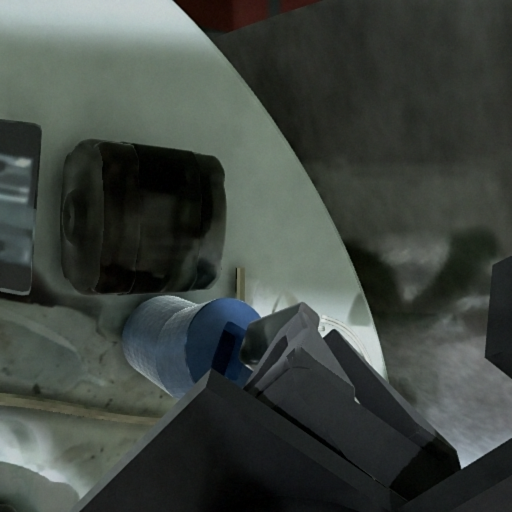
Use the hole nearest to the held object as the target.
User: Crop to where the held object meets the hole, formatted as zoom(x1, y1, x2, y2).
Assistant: zoom(160, 280, 280, 400)
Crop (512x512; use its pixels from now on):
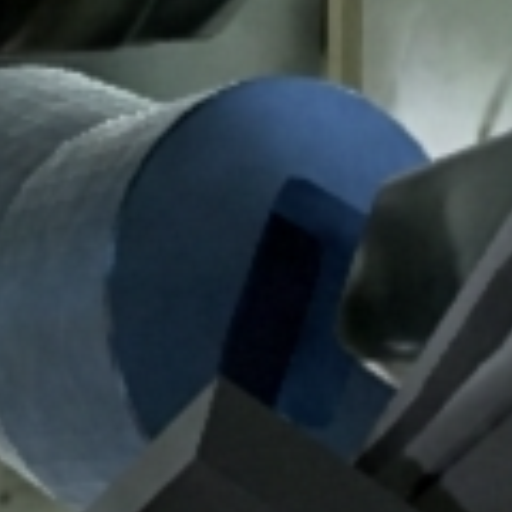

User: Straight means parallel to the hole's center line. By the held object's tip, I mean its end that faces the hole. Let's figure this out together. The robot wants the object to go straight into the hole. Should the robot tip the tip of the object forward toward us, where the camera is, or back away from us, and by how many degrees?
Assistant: Back away from us, 7 degrees.

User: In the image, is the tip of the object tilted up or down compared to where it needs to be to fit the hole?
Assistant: down

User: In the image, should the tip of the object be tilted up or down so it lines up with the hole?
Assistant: up

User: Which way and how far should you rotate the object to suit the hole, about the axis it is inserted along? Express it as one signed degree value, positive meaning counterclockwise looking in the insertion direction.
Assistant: +6°

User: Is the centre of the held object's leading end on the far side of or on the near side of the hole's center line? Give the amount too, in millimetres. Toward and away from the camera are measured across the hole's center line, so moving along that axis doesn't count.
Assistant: Far side, 0.2 mm

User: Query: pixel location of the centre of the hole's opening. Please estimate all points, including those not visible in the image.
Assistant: (307, 301)

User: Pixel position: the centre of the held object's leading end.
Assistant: (389, 286)

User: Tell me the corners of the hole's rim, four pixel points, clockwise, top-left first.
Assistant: (286, 166), (396, 231), (328, 438), (211, 376)

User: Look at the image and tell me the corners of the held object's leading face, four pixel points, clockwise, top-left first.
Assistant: (375, 174), (454, 236), (404, 402), (320, 339)

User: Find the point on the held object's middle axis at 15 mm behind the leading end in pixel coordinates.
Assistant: (483, 253)

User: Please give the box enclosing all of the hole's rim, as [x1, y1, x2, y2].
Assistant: [211, 166, 396, 438]

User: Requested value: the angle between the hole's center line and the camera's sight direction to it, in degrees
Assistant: 35°

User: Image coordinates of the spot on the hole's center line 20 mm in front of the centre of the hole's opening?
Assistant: (411, 285)

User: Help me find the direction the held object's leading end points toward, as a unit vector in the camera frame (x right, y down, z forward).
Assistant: [-0.67, 0.35, 0.65]

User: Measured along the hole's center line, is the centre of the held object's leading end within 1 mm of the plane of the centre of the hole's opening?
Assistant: No

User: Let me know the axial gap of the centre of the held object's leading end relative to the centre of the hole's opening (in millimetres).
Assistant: 15.9 mm

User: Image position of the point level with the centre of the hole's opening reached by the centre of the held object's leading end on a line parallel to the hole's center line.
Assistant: (308, 298)
